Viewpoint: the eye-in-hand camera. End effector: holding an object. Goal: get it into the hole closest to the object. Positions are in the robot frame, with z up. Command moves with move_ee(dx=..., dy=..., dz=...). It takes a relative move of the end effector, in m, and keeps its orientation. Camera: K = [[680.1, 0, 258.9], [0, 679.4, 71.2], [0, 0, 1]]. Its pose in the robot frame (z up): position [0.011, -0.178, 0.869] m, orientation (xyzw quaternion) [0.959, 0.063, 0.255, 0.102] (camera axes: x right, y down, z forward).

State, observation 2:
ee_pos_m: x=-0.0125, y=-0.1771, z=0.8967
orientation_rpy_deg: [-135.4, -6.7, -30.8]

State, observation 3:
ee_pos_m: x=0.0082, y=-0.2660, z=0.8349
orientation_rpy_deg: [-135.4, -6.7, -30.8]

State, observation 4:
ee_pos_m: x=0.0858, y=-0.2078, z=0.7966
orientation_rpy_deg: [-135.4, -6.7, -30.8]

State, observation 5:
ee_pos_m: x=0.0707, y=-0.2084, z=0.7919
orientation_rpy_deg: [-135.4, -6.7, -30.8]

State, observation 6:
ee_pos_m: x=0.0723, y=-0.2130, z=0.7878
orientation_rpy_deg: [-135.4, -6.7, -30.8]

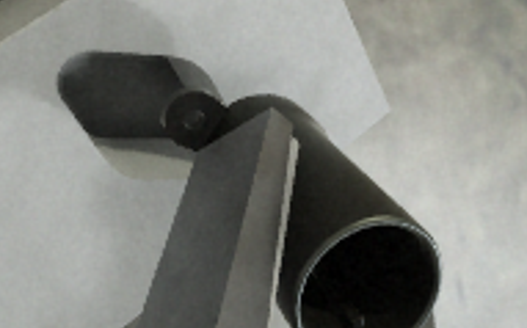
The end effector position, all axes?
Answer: x=0.0723, y=-0.2130, z=0.7878
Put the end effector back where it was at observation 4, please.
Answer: move_ee(dx=0.0135, dy=0.0052, dz=0.0088)
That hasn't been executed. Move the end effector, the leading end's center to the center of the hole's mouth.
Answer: move_ee(dx=-0.0127, dy=0.0010, dz=-0.0182)
